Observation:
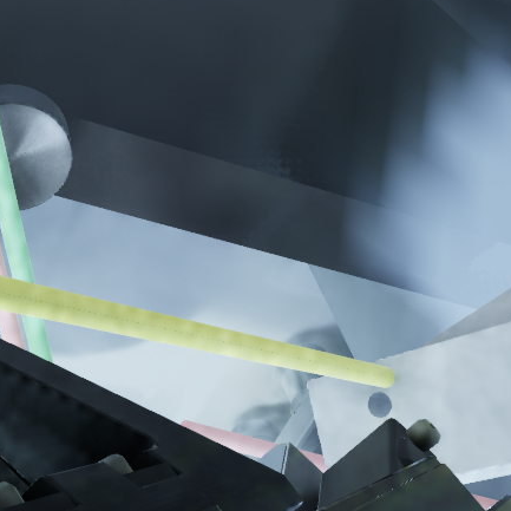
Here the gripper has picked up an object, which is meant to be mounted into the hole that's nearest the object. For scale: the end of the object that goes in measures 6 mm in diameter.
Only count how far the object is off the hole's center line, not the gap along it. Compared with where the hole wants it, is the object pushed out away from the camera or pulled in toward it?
Pulled in
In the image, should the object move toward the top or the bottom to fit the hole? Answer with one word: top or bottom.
bottom
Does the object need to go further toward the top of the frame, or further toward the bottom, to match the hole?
Further toward the bottom
